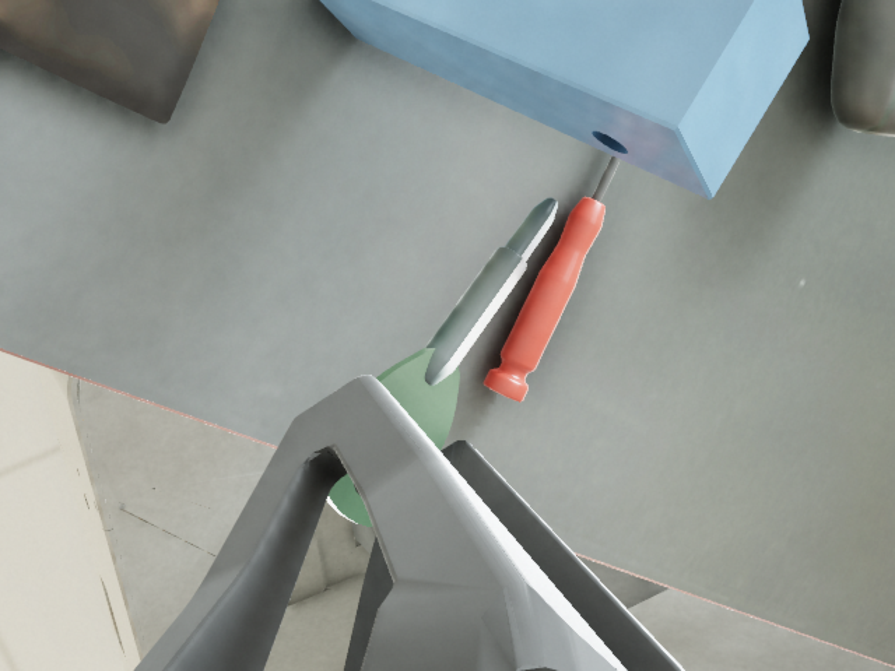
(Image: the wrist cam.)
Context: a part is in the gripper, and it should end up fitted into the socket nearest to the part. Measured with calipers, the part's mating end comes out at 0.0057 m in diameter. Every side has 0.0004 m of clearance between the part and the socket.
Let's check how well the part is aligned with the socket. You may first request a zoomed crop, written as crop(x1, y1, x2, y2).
crop(420, 70, 740, 390)
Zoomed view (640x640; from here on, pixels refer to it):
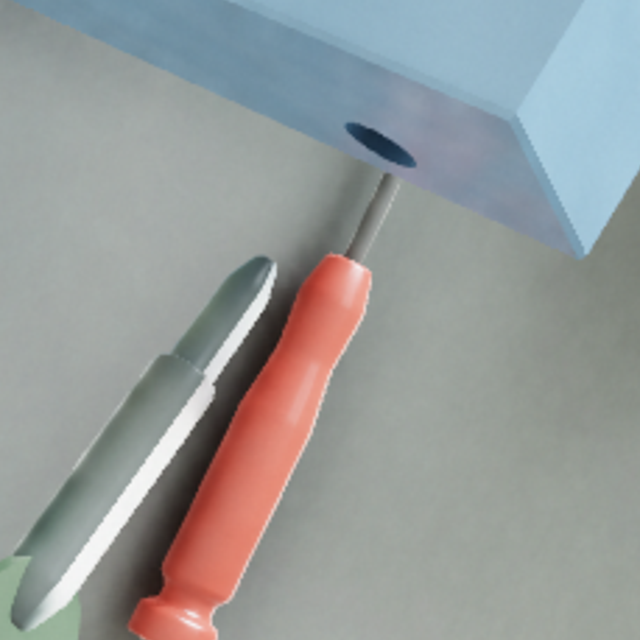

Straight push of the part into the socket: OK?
No. Swing the part's tail end 4 degrees right and 18 degrees away from the camera, pivoting on its leading end. Shift the part 2.9 mm right and 6.5 mm toward the camera. Then push it straight in.

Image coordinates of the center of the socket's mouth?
[380, 145]

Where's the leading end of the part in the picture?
[267, 261]

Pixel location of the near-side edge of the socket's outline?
[386, 136]

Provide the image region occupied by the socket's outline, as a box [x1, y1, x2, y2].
[344, 122, 416, 167]

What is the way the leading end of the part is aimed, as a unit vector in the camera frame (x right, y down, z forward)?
[0.56, -0.77, 0.31]

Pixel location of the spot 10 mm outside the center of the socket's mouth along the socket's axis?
[314, 254]

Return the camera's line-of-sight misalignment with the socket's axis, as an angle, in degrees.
77 degrees

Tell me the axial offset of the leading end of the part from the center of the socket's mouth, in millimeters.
11.3 mm

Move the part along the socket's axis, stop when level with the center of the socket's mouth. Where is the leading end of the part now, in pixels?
[339, 142]

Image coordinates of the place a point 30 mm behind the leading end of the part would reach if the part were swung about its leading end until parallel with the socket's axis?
[76, 575]
